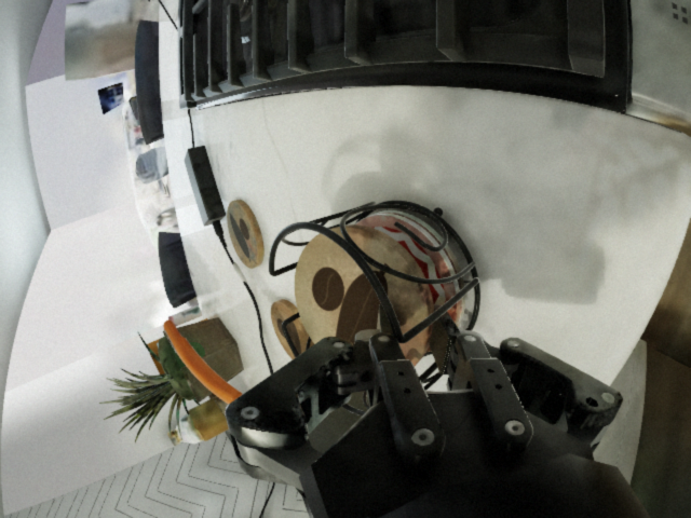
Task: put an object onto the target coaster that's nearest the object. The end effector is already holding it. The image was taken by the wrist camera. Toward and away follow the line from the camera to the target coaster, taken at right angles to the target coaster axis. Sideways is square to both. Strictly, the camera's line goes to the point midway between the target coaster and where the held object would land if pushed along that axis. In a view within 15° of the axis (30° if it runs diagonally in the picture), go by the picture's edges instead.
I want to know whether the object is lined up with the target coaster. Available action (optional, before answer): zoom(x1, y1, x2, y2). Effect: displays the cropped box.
zoom(230, 140, 540, 450)
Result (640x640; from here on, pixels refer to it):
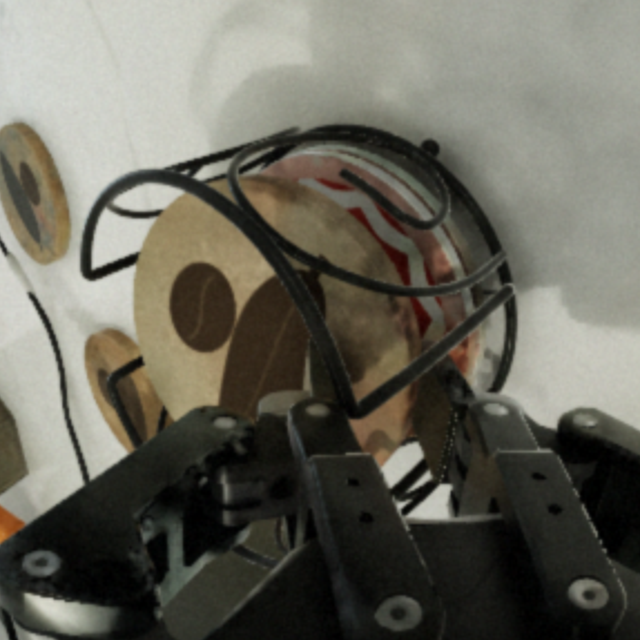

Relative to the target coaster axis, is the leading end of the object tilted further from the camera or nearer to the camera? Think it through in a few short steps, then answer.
If it were straight, the object would be seen about 54° from end-on
It's seen about 42° from end-on
Its rear end leans 54 - 42 = 12° nearer to the camera, so its leading end points further from the camera
Final answer: Further

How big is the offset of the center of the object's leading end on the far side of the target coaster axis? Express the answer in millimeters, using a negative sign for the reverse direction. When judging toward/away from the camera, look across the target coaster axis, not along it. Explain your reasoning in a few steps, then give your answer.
Leading end at (269, 339), target coaster at (332, 307)
Gap along the axis ≈ 28.7 mm
Pushed straight on, it lands at (331, 303)
Its miss has a component of 1.1 px nearer to the camera
Scale that way ≈ 2.05 px/mm
Offset = 1.1 / 2.05 = 0.5 mm
Final answer: -0.5

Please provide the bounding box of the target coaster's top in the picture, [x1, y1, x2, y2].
[228, 153, 469, 441]

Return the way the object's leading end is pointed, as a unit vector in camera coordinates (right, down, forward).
[0.62, -0.22, 0.76]

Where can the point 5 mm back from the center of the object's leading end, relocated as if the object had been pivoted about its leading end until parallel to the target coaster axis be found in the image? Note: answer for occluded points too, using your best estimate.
(257, 346)
